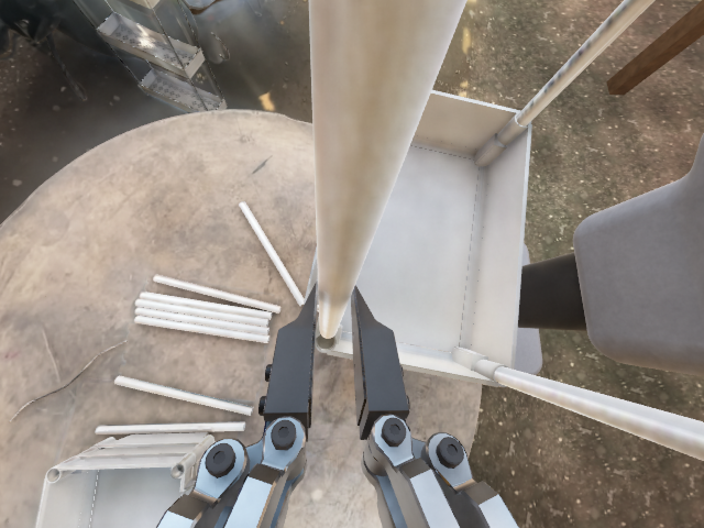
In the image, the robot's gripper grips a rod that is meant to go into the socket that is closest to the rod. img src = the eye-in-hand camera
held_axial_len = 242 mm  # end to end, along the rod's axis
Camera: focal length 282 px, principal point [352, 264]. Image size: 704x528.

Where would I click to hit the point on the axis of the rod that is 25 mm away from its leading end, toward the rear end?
[329, 324]

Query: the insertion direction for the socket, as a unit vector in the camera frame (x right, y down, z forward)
[-0.08, 0.19, 0.98]

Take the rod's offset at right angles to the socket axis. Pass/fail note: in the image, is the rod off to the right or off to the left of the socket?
Off to the right

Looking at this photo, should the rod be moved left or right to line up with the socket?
It should be moved left.

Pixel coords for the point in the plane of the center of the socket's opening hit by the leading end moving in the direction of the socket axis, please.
[328, 329]

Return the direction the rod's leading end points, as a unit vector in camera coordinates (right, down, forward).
[-0.10, 0.36, 0.93]

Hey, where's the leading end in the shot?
[328, 329]

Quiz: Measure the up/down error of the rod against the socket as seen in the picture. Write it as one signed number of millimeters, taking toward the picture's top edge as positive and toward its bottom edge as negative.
+9.7 mm

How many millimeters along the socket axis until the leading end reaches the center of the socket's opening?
Unclear from nearly end-on: roughly 0 to 16 mm. A look from the side would settle it.

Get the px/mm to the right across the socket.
1.2

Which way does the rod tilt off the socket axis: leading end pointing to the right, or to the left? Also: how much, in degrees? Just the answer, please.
1.3° left

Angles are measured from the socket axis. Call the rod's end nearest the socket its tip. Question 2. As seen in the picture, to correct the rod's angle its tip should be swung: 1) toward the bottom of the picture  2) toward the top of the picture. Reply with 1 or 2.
2

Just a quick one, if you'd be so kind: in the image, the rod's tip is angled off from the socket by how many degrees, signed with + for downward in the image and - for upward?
+10.1°

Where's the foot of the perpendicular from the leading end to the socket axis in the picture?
[325, 341]

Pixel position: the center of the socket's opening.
[325, 341]

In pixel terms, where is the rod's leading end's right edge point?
[337, 329]

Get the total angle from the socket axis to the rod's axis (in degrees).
10.2
